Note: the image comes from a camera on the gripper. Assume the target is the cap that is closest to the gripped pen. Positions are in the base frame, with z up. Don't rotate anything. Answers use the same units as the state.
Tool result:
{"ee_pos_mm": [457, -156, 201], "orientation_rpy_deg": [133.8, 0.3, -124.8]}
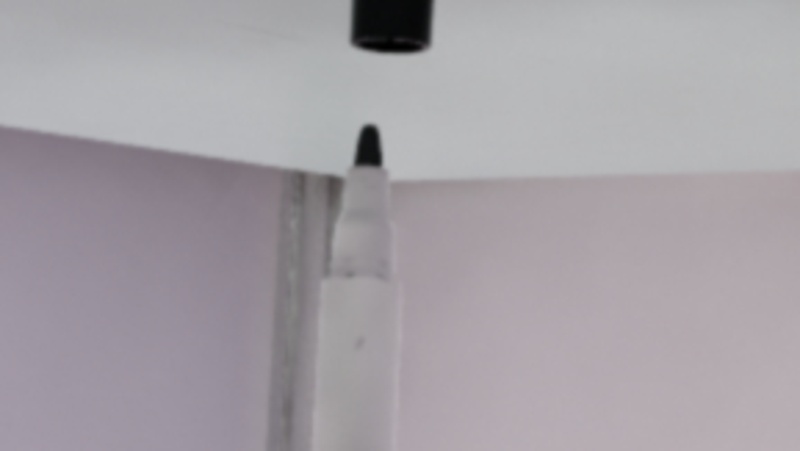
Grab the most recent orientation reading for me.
[133.8, 0.3, -124.8]

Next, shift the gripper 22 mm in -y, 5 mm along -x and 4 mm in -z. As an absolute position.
[452, -178, 197]
